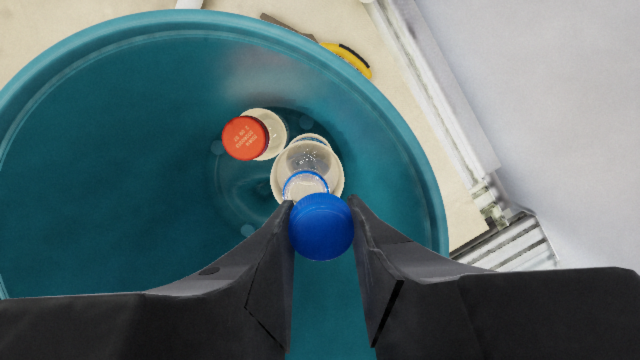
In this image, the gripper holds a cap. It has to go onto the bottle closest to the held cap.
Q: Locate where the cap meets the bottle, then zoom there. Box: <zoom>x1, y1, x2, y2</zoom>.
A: <zoom>240, 170, 360, 290</zoom>
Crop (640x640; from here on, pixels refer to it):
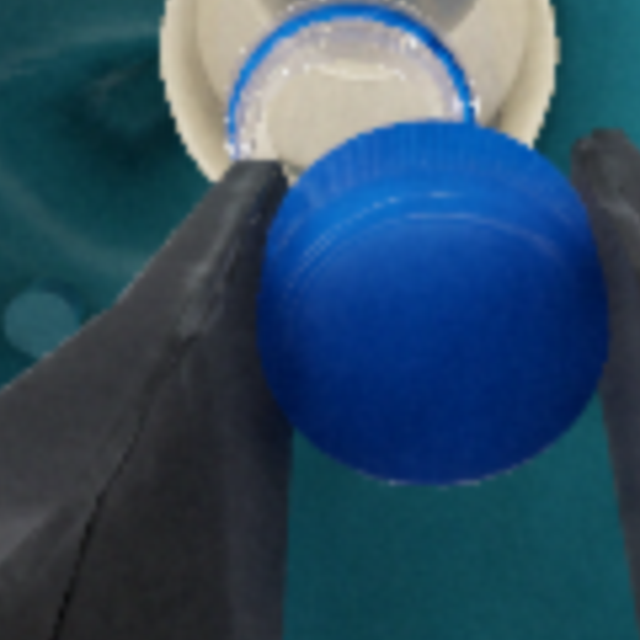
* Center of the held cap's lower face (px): (431, 272)
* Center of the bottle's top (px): (348, 153)
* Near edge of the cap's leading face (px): (434, 117)
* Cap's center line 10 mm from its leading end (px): (434, 328)
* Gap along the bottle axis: 35.8 mm
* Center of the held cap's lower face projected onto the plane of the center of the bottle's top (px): (422, 164)
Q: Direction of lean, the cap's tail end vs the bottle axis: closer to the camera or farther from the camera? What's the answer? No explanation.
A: Farther
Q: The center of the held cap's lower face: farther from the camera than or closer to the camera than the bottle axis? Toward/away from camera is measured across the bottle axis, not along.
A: Farther
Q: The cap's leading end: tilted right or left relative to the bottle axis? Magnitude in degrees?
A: 0.0 deg
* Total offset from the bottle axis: 8.6 mm
